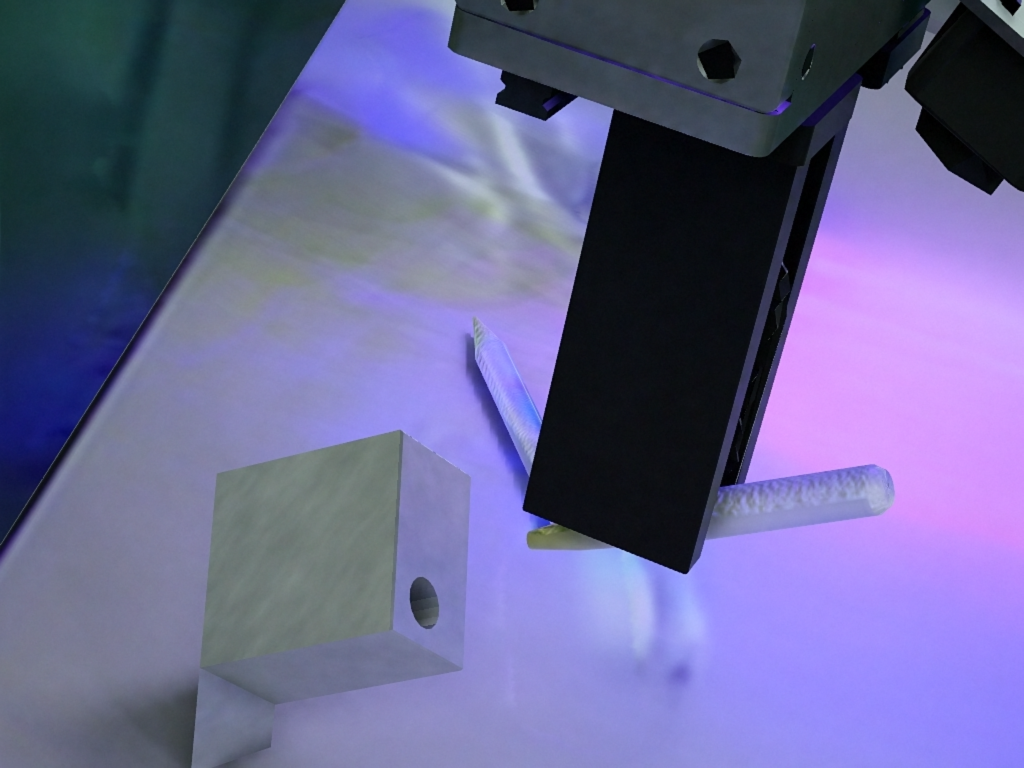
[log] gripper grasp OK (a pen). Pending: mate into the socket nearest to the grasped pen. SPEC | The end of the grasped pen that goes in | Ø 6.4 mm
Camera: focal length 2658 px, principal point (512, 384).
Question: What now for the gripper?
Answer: Swing the pen's tail end 3° up in the image and 2° towards the camera, pivoting on its leading end. Move the pen 7 mm down in the image and 3 mm away from the camera. Then push it straight in.
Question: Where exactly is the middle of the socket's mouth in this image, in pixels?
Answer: (424, 602)
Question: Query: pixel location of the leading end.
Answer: (528, 540)
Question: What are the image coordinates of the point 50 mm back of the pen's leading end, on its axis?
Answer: (808, 501)
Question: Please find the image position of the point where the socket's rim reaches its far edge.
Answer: (438, 599)
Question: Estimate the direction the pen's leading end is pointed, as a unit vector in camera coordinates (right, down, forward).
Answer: [-0.88, 0.15, 0.46]
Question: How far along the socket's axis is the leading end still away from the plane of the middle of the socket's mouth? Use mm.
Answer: 24 mm
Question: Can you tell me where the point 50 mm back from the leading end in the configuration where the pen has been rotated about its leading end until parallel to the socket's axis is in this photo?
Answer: (800, 484)
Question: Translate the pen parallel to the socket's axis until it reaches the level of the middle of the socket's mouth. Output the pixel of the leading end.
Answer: (408, 566)
